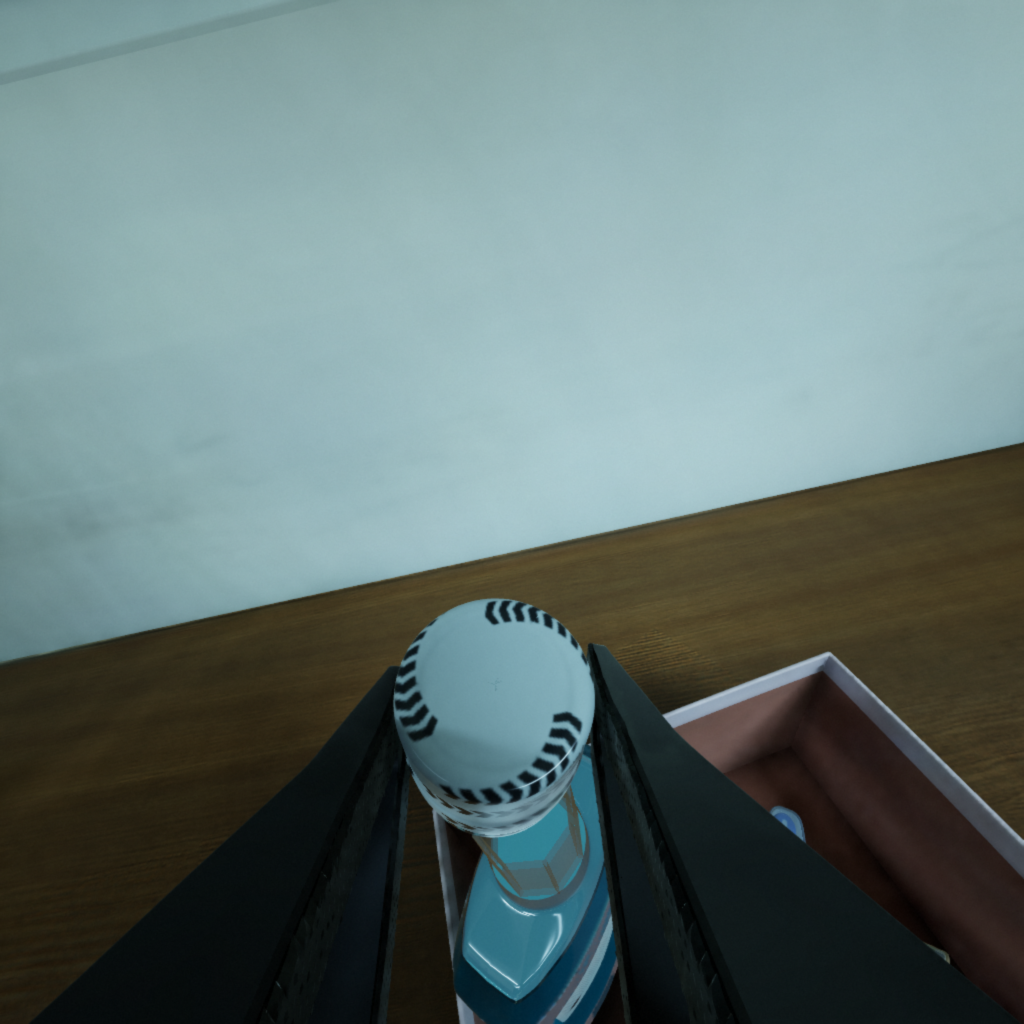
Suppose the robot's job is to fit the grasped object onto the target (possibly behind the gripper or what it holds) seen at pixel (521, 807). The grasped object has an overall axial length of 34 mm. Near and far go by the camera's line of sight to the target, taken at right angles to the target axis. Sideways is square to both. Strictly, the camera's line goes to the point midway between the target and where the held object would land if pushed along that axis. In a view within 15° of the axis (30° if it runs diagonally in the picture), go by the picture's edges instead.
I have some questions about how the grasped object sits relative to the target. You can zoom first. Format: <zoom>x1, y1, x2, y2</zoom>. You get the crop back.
<zoom>260, 550, 670, 960</zoom>
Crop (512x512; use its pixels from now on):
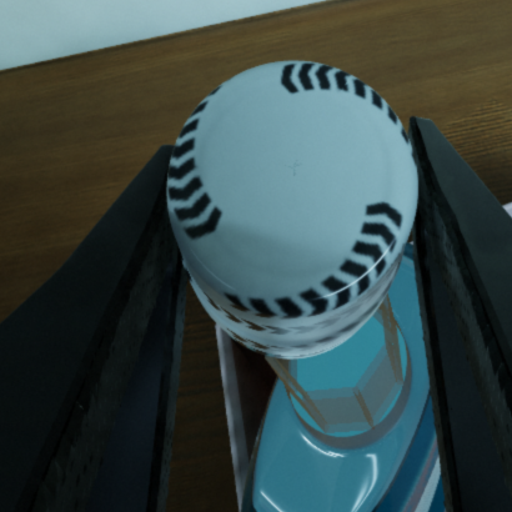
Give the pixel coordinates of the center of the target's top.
(326, 321)
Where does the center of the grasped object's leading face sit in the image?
(292, 241)
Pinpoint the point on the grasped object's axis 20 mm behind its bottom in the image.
(292, 202)
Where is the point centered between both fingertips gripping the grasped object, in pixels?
(297, 162)
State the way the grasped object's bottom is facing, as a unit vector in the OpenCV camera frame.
[-0.03, 0.65, 0.76]
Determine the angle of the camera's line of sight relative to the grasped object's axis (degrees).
14
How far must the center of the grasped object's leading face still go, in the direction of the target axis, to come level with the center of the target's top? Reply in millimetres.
30.7 mm
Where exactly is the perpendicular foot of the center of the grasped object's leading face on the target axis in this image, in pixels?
(295, 254)
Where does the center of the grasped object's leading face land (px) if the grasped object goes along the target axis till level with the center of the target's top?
(323, 309)
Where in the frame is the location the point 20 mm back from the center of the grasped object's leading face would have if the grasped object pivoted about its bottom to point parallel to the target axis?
(264, 179)
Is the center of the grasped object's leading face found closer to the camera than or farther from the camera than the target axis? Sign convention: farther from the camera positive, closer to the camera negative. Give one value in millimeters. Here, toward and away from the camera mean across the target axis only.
2.1
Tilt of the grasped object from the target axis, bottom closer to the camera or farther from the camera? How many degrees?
14° farther
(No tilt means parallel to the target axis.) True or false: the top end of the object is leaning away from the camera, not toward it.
False
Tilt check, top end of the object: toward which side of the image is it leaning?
Right
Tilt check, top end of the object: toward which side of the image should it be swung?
Left
